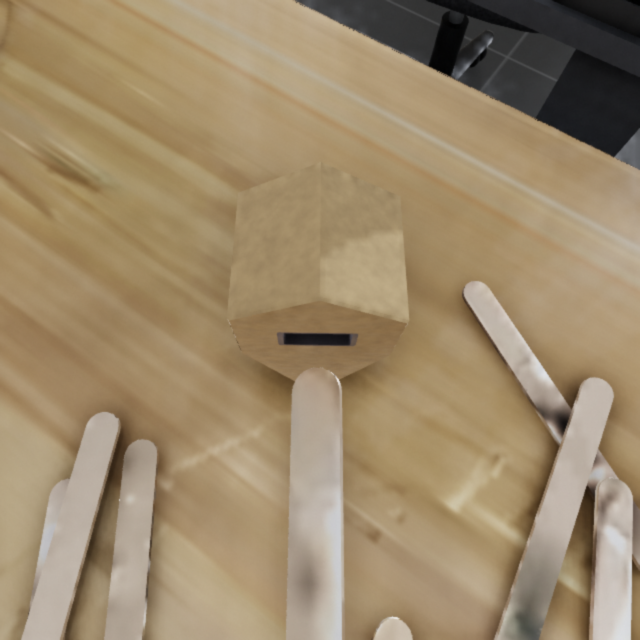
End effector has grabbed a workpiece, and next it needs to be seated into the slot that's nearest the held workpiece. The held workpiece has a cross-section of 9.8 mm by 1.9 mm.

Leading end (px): (316,368)
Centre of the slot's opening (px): (317,339)
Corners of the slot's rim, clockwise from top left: (282,333), (353,334), (350,345), (283,344)
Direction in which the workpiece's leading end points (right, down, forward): [0.00, -0.94, 0.33]
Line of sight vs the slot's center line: 70°
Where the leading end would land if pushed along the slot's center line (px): (317,328)
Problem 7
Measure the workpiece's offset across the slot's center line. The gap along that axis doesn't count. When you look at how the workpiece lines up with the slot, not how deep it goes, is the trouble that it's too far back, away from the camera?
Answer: No
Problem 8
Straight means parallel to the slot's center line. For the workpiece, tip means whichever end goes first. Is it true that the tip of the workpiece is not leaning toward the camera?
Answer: No
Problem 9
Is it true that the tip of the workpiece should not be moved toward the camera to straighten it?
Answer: Yes
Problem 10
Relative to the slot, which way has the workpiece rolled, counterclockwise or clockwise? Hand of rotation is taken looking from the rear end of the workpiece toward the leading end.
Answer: Counterclockwise
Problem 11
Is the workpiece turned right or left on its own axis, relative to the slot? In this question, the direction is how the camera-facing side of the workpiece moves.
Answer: Left
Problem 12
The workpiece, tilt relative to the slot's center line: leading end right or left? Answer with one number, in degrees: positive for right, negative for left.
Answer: 0
